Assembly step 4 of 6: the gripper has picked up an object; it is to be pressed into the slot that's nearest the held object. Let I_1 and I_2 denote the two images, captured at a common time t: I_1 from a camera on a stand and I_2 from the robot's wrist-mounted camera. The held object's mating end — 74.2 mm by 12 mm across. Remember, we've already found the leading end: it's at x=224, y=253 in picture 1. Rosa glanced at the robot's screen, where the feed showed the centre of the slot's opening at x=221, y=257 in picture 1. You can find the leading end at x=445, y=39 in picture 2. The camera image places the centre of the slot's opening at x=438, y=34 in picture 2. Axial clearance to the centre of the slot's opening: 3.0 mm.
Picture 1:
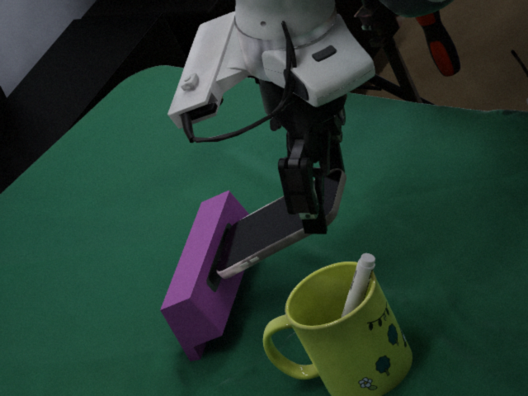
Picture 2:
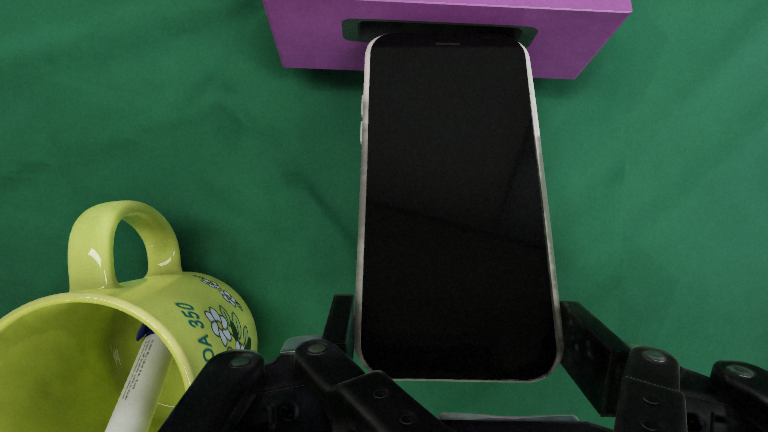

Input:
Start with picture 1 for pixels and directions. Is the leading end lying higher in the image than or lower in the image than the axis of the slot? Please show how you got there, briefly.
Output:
Leading end at x=224, y=253, slot at x=221, y=257
Gap along the axis ≈ 3.0 mm
Pushed straight in, it lands at x=222, y=254
Its miss has a component of 2.1 px up in the image
Scale that way ≈ 1.03 px/mm
Offset = 2.1 / 1.03 = 2.0 mm
Answer: higher
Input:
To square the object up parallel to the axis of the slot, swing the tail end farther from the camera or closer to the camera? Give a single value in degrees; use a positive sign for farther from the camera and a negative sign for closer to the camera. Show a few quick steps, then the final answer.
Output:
If it were straight, the object would be seen about 57° from end-on
It's seen about 54° from end-on
Its tail end leans 57 - 54 = 3° closer to the camera, so its leading end points farther from the camera
Answer: +3
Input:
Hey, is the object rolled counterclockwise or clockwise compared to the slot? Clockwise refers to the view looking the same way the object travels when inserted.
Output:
counterclockwise
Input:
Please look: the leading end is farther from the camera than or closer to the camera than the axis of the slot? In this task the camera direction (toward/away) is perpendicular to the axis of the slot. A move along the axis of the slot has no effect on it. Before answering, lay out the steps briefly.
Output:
Picture 1: leading end at x=224, y=253, slot at x=221, y=257
Picture 2: leading end at x=445, y=39, slot at x=438, y=34
Let g be the gap along the axis, d the offset away from picture 1's camera, and s the offset downward in picture 1
s ≈ -2.0 mm
In picture 1 it looks 3.8 mm out along the axis: 0.83 g + 0.55 d = 3.8
In picture 2 it looks 3.1 mm across the axis (right is positive): 0.75 d - 0.66 s = 3.1
Solving: g = 3.0 mm, d = 2.4 mm
Answer: farther
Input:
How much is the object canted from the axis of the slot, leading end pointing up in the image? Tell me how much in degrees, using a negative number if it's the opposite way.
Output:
-4
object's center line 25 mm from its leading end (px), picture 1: x=243, y=244
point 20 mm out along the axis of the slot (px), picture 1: x=237, y=250
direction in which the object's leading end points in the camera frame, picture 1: [-0.73, 0.39, 0.56]
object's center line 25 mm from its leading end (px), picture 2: x=446, y=84
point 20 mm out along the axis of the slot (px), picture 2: x=439, y=72
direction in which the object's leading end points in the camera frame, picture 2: [0.02, -0.94, 0.33]
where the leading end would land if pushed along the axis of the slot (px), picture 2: x=445, y=34
